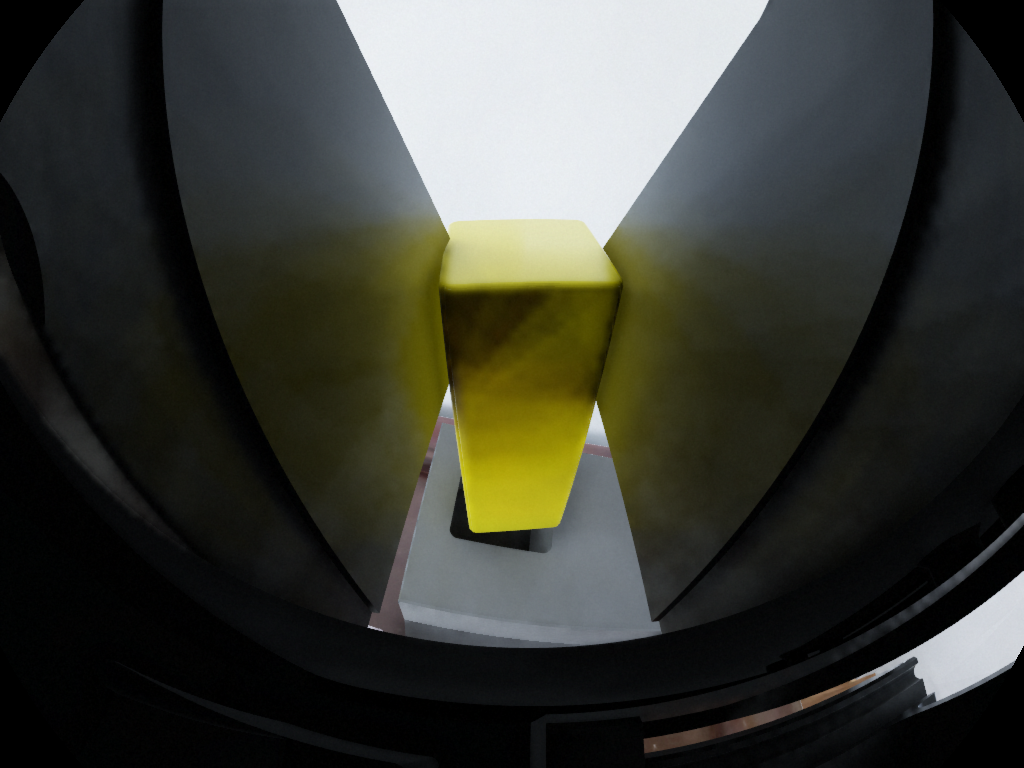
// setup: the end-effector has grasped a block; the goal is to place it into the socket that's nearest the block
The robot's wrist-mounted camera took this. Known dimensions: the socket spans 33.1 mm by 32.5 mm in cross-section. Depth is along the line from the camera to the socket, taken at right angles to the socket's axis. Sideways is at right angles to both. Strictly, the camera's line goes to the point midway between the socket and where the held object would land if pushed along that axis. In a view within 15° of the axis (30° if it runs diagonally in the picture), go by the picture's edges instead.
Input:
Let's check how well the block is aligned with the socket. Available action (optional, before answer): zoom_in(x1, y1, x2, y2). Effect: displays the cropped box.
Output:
zoom_in(350, 160, 810, 620)
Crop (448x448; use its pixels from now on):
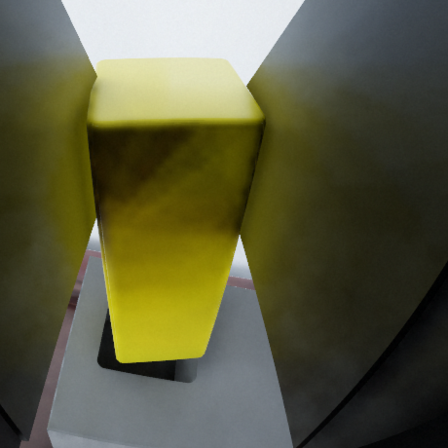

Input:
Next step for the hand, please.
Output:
Tilt the block's back end 11 degrees to the right, pivoting on its leading end. Turn it 11 degrees clockwise, as seen from its back end. Then push it straight in.

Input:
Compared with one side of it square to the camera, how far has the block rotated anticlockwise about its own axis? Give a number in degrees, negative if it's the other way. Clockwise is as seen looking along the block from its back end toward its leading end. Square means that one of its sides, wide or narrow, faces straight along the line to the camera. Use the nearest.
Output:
8

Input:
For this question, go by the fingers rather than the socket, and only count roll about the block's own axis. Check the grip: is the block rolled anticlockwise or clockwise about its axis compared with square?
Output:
Anticlockwise
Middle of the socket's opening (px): (152, 330)
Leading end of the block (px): (157, 323)
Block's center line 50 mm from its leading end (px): (164, 210)
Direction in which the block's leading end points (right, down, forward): [-0.03, 0.71, 0.70]
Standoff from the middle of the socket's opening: 5.8 mm
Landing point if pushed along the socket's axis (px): (153, 330)
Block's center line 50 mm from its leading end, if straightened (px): (204, 226)
